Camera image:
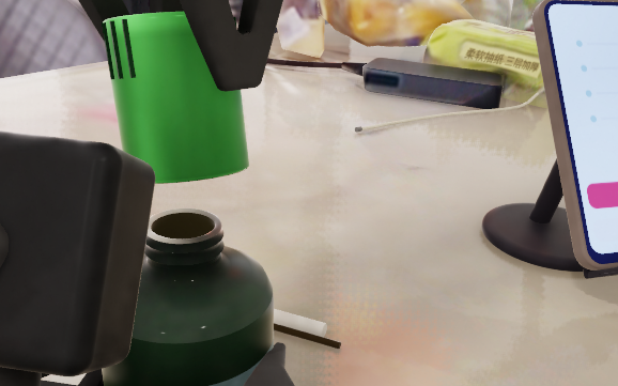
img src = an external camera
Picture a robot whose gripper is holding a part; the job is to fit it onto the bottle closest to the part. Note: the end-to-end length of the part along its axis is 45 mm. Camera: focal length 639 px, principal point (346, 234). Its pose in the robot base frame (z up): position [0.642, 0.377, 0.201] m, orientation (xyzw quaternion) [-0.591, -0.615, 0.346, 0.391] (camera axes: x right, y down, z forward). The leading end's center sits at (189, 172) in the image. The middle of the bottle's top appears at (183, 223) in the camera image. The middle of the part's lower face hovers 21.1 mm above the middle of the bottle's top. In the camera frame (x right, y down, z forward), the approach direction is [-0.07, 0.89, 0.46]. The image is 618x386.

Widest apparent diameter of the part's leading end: 123 px
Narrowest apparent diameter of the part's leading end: 17 px
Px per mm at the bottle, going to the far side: 1.3
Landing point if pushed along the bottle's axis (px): (192, 233)
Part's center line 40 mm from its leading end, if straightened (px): (183, 38)

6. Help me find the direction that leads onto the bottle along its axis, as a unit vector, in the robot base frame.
[0.00, 0.00, -1.00]

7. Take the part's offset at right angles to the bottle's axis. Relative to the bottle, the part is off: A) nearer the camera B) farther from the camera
A

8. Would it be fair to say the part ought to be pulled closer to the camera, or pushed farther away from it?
pushed

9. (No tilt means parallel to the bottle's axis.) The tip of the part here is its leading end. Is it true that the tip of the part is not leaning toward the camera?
No

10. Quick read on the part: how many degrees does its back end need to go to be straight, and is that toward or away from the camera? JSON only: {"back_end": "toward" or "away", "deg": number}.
{"back_end": "toward", "deg": 13.9}

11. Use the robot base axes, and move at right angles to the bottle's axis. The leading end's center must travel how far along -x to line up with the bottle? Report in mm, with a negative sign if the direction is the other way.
7

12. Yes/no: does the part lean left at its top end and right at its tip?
yes

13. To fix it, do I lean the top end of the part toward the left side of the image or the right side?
Right side

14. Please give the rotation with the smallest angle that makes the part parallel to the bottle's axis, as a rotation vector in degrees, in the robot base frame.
[-8, 12, 0]
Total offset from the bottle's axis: 8 mm
